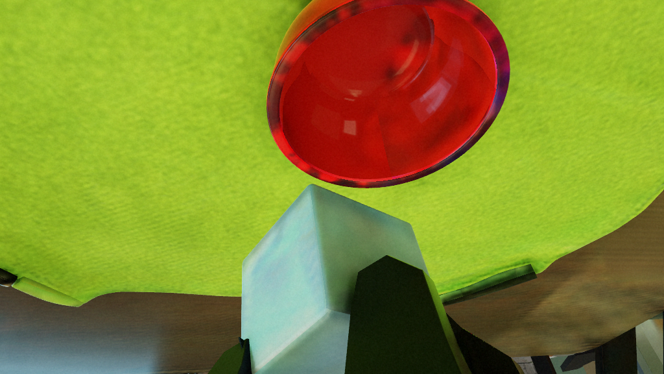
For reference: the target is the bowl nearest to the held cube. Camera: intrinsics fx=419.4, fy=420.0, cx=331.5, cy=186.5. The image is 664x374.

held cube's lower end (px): [325, 240]
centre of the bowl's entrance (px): [388, 111]
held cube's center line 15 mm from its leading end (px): [337, 312]
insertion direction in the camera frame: [-0.11, -0.76, 0.64]
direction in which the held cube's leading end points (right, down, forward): [-0.14, -0.70, 0.70]
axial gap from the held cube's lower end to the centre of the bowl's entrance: 19.3 mm
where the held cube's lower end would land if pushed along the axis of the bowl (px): [316, 166]
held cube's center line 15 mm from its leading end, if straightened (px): [334, 316]

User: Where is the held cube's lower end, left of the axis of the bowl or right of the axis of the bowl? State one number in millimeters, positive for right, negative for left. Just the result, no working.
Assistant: -16.8

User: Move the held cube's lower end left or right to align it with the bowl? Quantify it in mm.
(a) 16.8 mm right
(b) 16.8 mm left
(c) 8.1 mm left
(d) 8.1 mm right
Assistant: a

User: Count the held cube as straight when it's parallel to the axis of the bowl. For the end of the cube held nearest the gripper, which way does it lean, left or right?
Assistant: right

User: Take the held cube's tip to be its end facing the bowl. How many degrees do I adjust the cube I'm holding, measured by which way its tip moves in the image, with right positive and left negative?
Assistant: 2°

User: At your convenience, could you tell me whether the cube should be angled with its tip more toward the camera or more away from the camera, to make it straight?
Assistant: Toward

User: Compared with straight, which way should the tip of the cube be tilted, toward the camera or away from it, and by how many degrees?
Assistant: Toward the camera, 5°

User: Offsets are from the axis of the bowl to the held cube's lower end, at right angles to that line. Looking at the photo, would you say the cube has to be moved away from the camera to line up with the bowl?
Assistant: No

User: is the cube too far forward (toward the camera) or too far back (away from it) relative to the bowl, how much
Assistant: too far back, 11.5 mm
